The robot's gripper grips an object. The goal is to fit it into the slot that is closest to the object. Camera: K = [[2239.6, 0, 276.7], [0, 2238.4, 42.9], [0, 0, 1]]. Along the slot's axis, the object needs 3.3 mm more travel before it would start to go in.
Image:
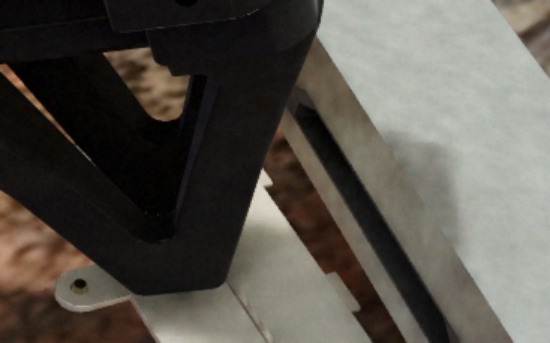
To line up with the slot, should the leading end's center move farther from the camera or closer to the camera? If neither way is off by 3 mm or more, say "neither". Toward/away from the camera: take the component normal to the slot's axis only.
Closer

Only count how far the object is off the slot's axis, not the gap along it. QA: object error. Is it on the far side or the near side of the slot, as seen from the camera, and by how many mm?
Far side, 16.1 mm

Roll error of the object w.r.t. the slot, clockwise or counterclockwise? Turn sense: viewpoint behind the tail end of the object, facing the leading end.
Clockwise

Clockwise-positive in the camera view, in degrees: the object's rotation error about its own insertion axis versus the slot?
4.5°

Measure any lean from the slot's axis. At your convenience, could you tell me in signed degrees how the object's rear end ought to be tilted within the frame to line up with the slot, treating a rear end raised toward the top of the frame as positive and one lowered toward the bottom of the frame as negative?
+11.8°
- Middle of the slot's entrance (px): [371, 221]
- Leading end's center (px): [303, 228]
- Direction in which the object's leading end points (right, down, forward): [0.86, -0.20, 0.48]
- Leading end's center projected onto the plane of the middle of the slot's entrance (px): [321, 227]
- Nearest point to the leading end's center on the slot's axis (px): [352, 222]
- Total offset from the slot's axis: 16.1 mm
